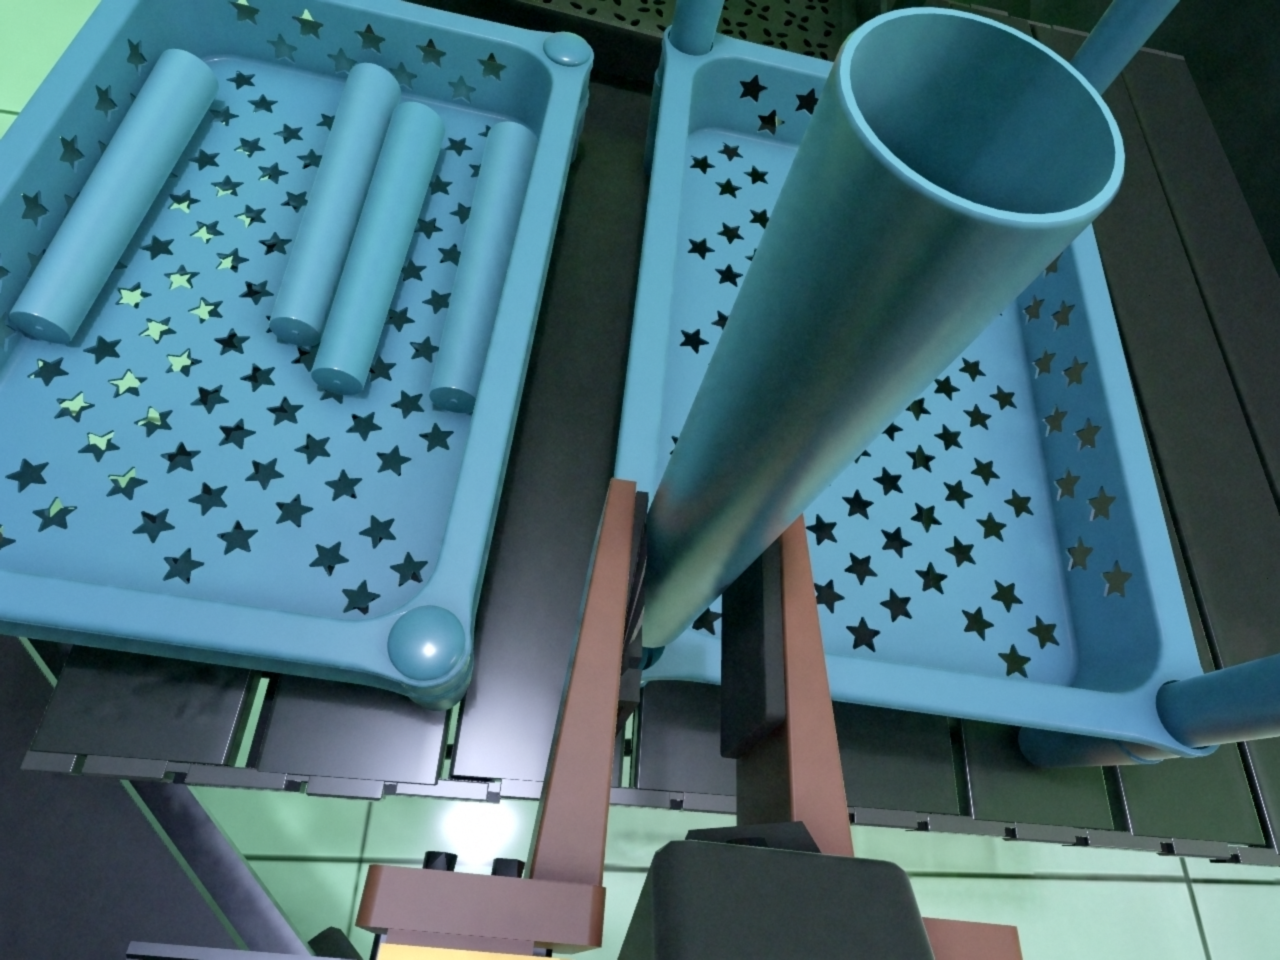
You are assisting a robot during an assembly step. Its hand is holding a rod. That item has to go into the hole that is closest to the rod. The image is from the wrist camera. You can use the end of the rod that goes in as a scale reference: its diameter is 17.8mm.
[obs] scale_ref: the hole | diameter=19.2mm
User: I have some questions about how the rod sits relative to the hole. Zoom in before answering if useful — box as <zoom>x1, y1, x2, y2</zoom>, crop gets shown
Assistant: <zoom>530, 460, 840, 770</zoom>
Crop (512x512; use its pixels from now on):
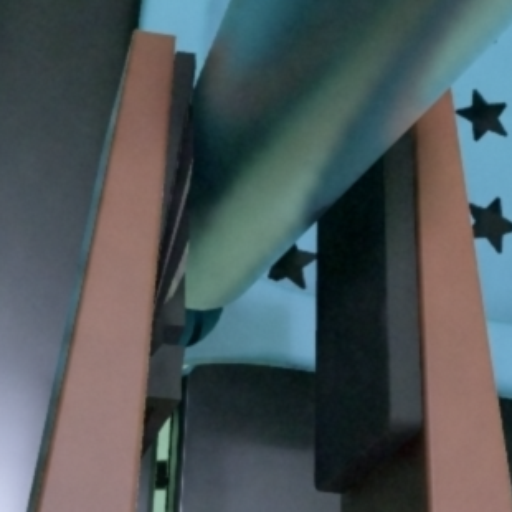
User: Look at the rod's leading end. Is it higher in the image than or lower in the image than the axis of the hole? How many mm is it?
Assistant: 3 mm lower
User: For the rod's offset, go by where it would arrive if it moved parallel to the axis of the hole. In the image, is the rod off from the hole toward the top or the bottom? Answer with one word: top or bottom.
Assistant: bottom
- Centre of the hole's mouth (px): (165, 289)
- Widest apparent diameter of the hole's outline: 122 px
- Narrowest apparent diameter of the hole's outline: 115 px
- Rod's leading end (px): (197, 247)
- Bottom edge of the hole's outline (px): (165, 350)
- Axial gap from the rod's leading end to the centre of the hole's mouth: 34 mm
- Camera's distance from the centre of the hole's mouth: 20.6 cm
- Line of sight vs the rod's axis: 19 degrees
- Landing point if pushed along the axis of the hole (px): (158, 308)
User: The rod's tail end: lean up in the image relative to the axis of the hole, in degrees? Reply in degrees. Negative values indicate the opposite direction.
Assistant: -1
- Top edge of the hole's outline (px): (165, 231)
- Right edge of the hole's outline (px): (224, 292)
